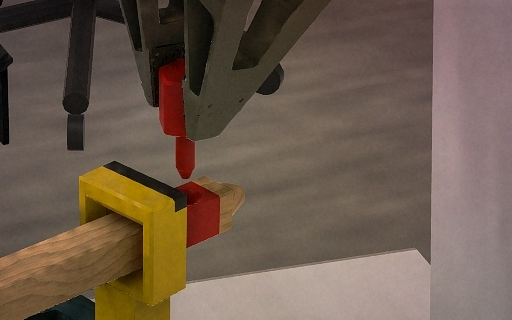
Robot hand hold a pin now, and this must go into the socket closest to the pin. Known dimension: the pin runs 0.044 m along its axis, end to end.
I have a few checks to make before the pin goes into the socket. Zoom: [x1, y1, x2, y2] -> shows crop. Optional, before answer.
[120, 100, 250, 230]
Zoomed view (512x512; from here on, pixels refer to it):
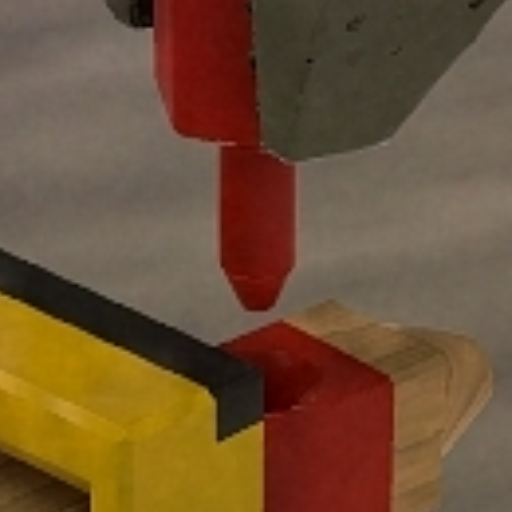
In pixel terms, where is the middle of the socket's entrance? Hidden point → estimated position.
[252, 381]
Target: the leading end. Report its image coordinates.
[257, 304]
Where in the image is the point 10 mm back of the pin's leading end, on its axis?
[257, 212]
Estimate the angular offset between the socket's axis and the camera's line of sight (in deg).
62 degrees
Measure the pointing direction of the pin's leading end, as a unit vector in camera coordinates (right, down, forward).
[-0.02, 0.82, 0.57]
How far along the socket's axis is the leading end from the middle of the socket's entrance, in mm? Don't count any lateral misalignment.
6.3 mm
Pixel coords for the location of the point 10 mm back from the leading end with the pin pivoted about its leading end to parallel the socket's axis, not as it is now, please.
[259, 204]
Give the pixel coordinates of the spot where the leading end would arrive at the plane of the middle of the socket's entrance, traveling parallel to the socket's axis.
[256, 366]
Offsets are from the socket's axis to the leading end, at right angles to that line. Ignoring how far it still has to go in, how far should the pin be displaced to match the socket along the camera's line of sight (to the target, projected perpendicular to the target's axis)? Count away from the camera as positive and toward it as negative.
-2.8 mm
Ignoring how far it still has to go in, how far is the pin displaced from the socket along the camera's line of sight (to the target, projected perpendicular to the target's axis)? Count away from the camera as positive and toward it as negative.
+2.8 mm
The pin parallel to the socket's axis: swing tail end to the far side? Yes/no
Yes
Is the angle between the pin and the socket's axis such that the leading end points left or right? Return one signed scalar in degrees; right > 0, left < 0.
1
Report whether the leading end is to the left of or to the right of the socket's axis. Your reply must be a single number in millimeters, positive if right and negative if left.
0.4
